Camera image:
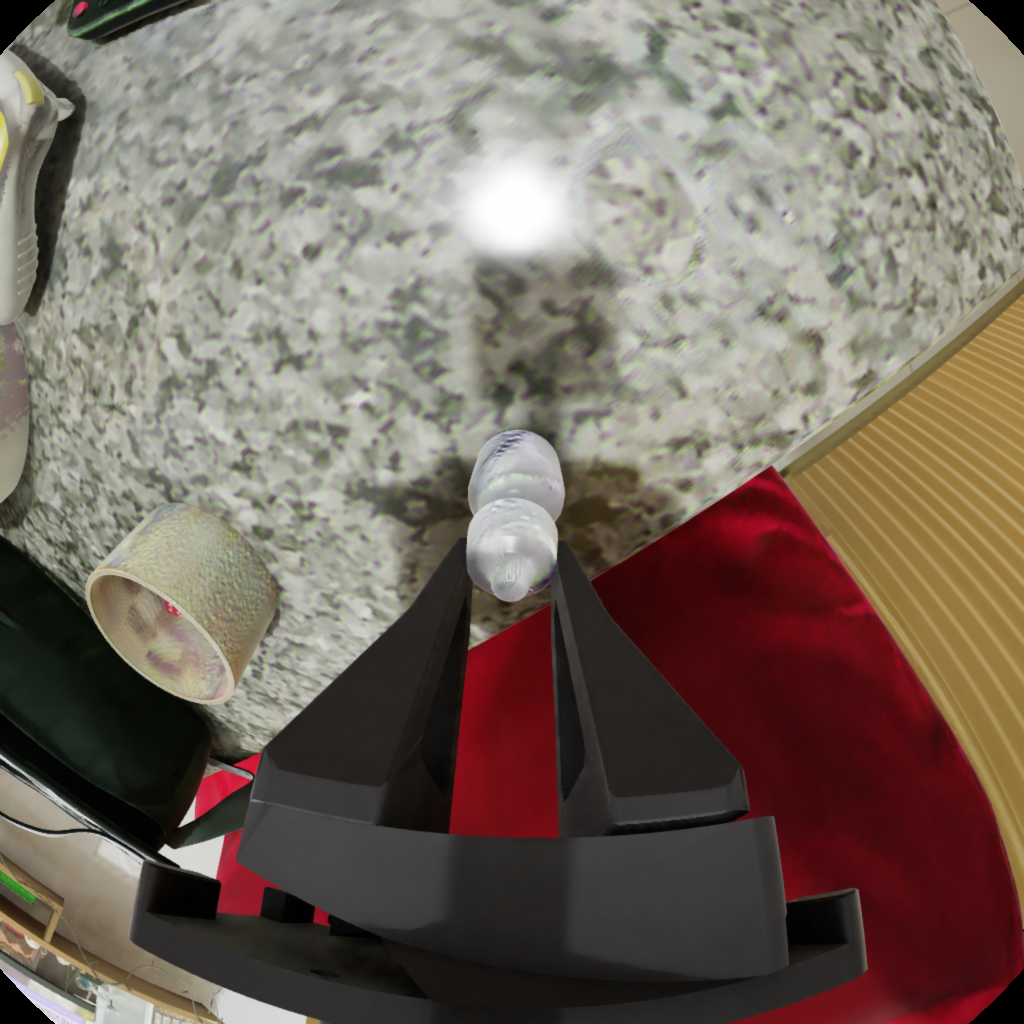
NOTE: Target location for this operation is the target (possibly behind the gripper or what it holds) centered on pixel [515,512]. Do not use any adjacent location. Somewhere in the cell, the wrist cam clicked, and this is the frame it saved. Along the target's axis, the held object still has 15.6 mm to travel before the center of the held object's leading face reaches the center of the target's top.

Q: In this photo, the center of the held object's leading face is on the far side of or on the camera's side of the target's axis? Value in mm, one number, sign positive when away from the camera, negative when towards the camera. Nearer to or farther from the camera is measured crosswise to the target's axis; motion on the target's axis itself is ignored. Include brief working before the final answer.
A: Leading end at (512, 533), target at (515, 512)
Gap along the axis ≈ 15.6 mm
Pushed straight on, it lands at (514, 501)
Its miss has a component of 10.8 px towards the camera
Scale that way ≈ 2.97 px/mm
Offset = 10.8 / 2.97 = 3.6 mm
Answer: -3.6

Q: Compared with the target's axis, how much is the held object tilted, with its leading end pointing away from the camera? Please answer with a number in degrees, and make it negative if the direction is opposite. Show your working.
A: If it were straight, the held object would be seen about 35° from end-on
It's seen about 38° from end-on
Its rear end leans 38 - 35 = 3° away from the camera, so its leading end points towards the camera
Answer: -3

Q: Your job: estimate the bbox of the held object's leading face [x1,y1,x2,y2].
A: [468, 496, 557, 566]

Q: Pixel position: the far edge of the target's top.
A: (513, 536)

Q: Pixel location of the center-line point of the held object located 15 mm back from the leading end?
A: (510, 573)

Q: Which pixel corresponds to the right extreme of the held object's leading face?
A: (557, 535)

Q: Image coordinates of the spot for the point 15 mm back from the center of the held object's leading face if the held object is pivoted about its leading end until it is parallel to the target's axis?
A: (510, 570)
